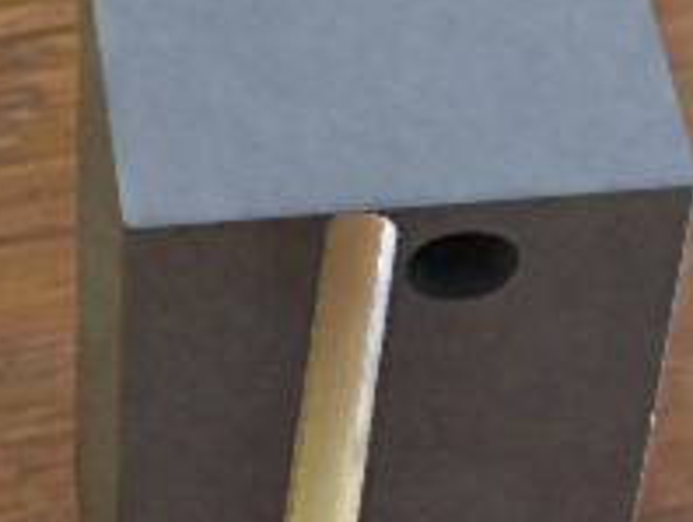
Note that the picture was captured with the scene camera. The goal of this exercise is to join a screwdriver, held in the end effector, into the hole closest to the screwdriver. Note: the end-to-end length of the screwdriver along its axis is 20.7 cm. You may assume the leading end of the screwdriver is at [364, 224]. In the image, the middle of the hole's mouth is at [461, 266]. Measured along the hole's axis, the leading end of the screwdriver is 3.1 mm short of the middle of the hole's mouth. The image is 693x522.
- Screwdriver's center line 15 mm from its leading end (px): [321, 435]
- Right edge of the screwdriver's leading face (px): [398, 228]
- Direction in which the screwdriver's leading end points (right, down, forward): [0.15, -0.84, 0.52]
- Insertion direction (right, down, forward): [-0.18, -0.70, 0.69]
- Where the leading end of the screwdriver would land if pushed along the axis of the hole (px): [357, 188]
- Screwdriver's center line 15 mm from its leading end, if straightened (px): [399, 407]
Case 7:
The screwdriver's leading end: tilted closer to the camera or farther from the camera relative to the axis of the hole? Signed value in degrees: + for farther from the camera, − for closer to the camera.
-11
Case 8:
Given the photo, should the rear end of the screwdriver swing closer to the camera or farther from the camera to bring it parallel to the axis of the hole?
Closer
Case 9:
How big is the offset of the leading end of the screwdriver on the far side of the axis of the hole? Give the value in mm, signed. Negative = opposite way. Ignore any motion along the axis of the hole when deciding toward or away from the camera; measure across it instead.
-10.2
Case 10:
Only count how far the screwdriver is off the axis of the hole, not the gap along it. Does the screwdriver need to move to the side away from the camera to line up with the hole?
Yes
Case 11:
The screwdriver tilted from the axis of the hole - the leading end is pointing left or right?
Right
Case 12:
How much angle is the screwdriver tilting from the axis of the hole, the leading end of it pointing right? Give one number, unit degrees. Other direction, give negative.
20
